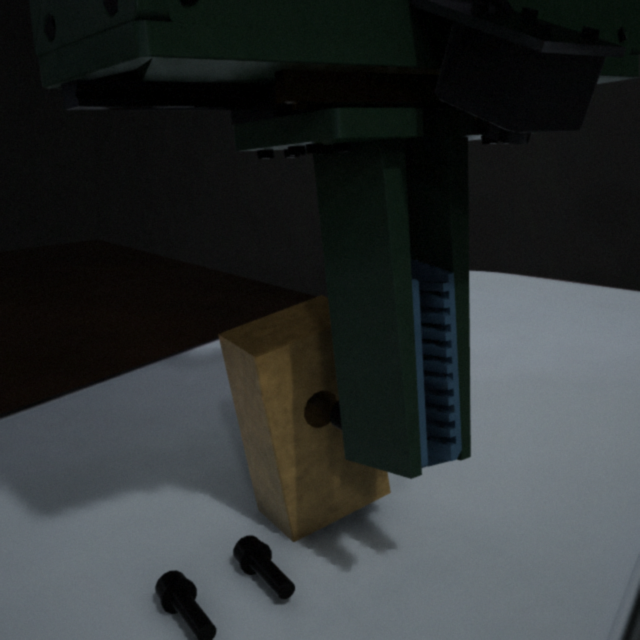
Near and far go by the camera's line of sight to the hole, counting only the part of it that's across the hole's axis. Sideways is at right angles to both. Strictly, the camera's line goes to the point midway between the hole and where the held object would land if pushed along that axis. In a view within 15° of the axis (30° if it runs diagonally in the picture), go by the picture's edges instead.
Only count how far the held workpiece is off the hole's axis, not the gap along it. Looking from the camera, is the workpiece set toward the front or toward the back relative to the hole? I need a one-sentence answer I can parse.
It is set toward the front.

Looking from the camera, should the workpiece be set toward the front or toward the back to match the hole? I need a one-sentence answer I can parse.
It should be set toward the back.

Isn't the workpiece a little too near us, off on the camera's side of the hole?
Yes

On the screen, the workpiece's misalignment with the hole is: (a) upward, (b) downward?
(a) upward

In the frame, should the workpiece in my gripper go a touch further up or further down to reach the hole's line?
down

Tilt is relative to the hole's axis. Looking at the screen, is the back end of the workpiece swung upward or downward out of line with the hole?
upward

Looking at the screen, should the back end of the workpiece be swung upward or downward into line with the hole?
downward

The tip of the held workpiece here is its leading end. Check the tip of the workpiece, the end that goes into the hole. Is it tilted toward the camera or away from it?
Toward the camera

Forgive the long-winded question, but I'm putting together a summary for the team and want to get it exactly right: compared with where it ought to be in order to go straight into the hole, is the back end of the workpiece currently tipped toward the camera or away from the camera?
Away

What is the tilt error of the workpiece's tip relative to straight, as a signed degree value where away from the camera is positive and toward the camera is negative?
-7°
